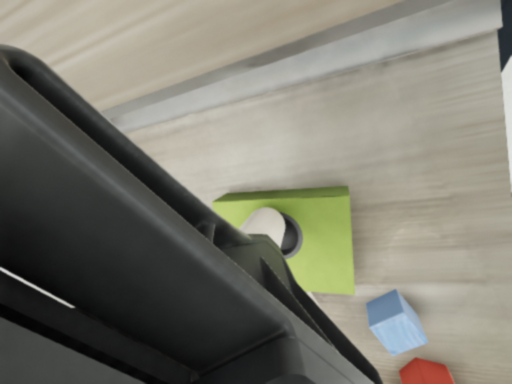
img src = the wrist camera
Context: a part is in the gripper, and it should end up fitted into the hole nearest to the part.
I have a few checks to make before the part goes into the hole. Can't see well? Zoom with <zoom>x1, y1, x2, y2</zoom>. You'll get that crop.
<zoom>200, 170, 320, 290</zoom>
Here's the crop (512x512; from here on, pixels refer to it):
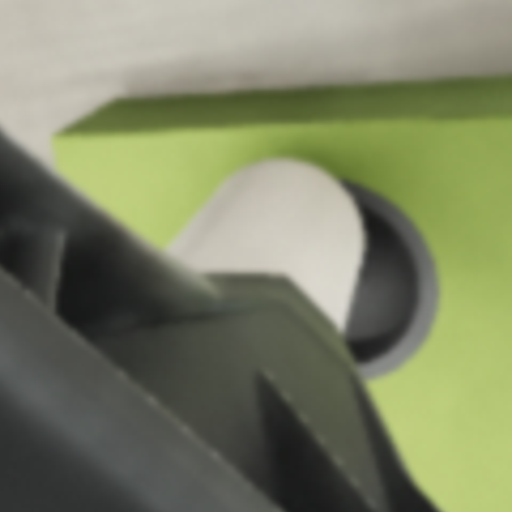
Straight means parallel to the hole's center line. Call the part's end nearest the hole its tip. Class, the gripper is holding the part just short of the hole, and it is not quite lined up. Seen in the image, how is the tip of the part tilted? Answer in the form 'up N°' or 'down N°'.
down 5°
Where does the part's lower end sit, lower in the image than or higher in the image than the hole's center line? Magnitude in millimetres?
9.3 mm higher
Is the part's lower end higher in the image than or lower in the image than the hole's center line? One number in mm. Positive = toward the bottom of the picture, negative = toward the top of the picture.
-9.3
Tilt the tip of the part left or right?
Right
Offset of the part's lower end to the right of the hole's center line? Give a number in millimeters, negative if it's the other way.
-7.6
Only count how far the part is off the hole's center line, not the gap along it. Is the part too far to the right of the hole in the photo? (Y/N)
N
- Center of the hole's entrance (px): (327, 282)
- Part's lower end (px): (282, 237)
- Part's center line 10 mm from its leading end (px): (274, 254)
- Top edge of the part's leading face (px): (284, 158)
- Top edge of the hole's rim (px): (329, 195)
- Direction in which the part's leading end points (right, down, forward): [0.19, -0.16, 0.97]
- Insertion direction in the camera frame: [0.30, -0.23, 0.92]
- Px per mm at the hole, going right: 5.4
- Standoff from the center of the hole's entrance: 3.5 mm
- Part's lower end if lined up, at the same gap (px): (323, 290)
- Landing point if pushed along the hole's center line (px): (288, 230)
